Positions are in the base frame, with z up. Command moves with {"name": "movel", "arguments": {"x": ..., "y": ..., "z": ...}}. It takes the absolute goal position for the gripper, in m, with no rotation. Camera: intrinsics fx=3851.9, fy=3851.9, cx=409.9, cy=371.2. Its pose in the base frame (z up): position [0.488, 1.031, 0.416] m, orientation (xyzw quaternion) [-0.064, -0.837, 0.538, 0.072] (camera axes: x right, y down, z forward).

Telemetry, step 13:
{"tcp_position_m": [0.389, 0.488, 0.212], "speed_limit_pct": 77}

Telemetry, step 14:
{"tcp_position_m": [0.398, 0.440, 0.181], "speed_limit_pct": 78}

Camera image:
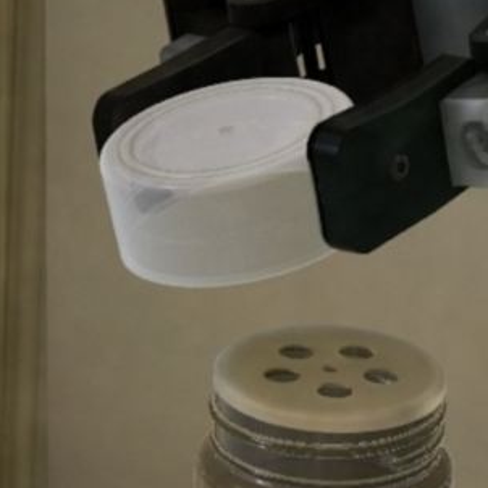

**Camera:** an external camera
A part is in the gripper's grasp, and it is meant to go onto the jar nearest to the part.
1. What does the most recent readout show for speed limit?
78%
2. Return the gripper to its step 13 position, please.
{"name": "movel", "arguments": {"x": 0.389, "y": 0.488, "z": 0.212}}
